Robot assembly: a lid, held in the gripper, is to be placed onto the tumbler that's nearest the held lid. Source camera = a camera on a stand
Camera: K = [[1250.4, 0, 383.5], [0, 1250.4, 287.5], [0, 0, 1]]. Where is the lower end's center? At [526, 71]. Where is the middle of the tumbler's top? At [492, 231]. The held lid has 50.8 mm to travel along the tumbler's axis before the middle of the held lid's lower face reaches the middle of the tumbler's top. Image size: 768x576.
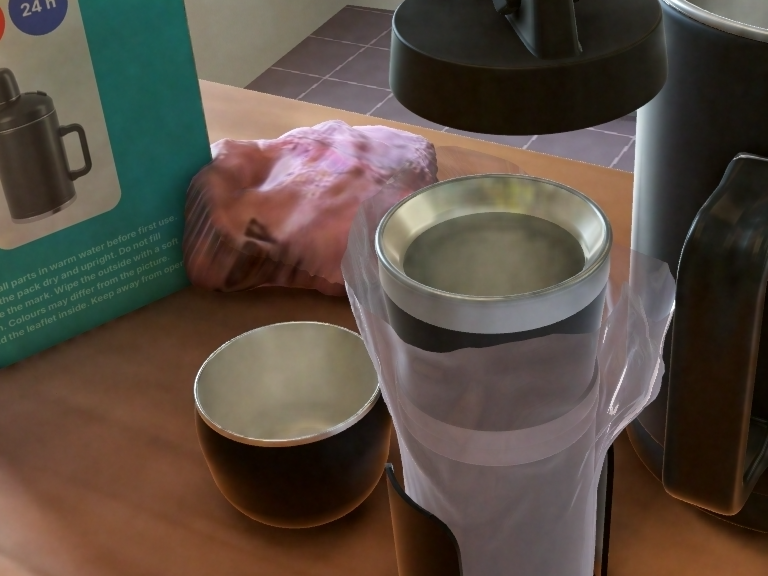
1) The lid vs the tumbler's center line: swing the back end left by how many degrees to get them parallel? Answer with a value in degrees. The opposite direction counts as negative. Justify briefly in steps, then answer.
Lower end at [526, 71]
10 mm back along its center line: [526, 37]
If it were straight, that would be at [526, 37]
The difference has a component of 0.2 px left
At about 3.8 px/mm, that's 0.2 / 3.8 = 0.1 mm
Its back end leans asin(0.1 / 10) = 1° that way, so its lower end points right
=> -1
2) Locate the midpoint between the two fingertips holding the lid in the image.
[538, 8]
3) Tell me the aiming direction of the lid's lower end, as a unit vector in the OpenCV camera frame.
[0.08, 0.82, 0.56]
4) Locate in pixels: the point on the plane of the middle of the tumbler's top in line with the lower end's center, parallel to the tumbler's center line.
[528, 231]
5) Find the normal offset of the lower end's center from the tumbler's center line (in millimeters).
10.4 mm
